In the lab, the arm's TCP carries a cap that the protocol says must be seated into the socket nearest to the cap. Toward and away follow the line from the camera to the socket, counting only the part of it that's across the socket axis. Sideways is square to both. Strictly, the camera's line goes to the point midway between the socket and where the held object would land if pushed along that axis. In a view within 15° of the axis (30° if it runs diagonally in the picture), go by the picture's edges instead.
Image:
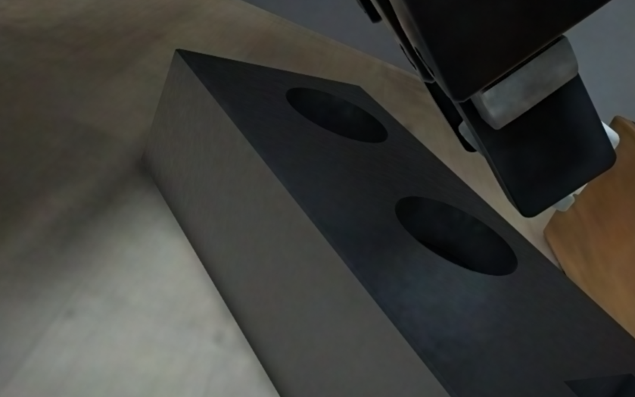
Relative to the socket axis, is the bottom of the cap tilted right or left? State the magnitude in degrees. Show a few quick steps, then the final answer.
Bottom at (511, 168)
10 mm back along its center line: (541, 133)
If it were straight, that would be at (533, 129)
The difference has a component of 8.1 px right
At about 4.66 px/mm, that's 8.1 / 4.66 = 1.7 mm
Its top leans asin(1.7 / 10) = 10° that way, so its bottom points left
Final answer: left, 10°
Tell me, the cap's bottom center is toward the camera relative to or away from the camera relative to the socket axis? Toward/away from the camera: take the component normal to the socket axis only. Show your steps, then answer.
Bottom at (511, 168), socket at (456, 233)
Gap along the axis ≈ 18.6 mm
Pushed straight in, it lands at (472, 236)
Its miss has a component of 5.7 px away from the camera
Scale that way ≈ 1.61 px/mm
Offset = 5.7 / 1.61 = 3.5 mm
Final answer: away
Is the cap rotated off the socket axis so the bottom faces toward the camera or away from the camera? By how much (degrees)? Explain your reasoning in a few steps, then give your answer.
Bottom at (511, 168)
10 mm back along its center line: (541, 133)
If it were straight, that would be at (533, 129)
The difference has a component of 1.6 px away from the camera
At about 1.05 px/mm, that's 1.6 / 1.05 = 1.5 mm
Its top leans asin(1.5 / 10) = 9° that way, so its bottom points toward the camera
Final answer: toward, 9°
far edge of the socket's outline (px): (468, 213)
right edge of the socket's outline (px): (517, 267)
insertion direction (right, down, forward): [-0.38, 0.81, 0.45]
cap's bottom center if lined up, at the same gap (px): (494, 165)
